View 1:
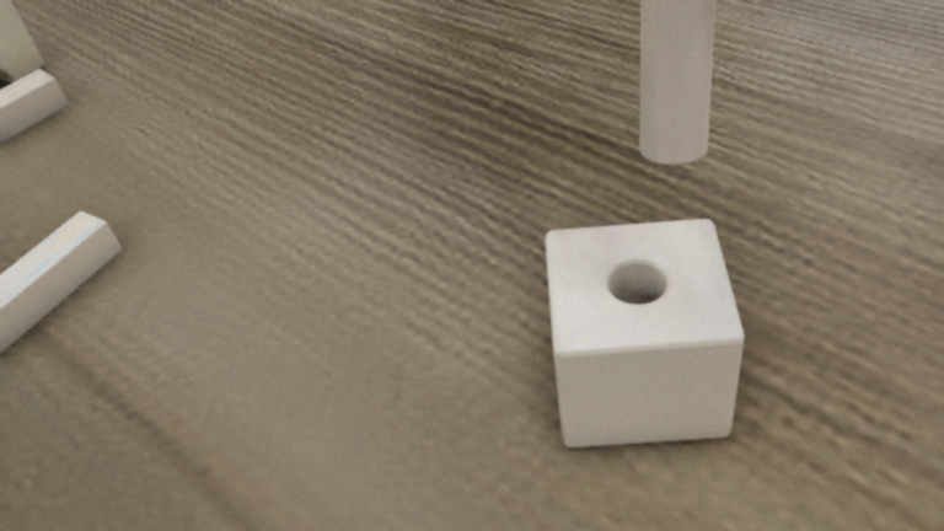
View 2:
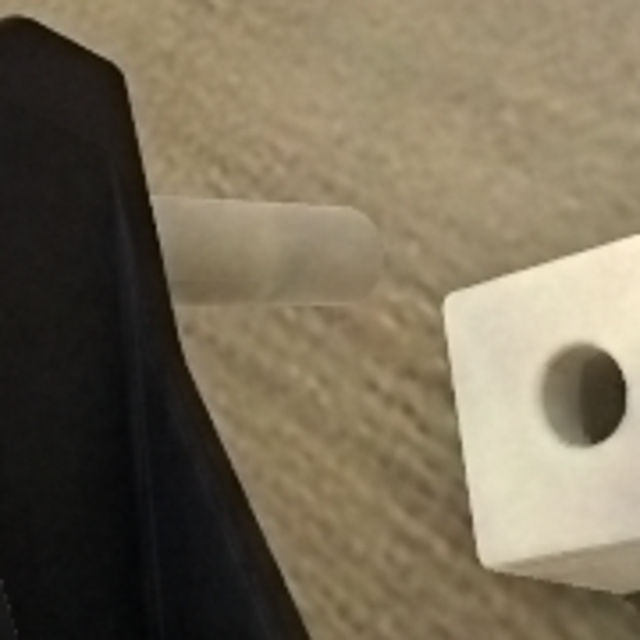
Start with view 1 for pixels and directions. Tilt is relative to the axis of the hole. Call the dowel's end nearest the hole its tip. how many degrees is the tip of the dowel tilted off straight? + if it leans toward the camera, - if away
+11°
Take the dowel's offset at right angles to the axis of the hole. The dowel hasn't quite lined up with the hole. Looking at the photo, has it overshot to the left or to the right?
It has overshot to the right.
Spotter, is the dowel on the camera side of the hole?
Yes
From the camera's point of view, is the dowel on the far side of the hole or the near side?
The near side
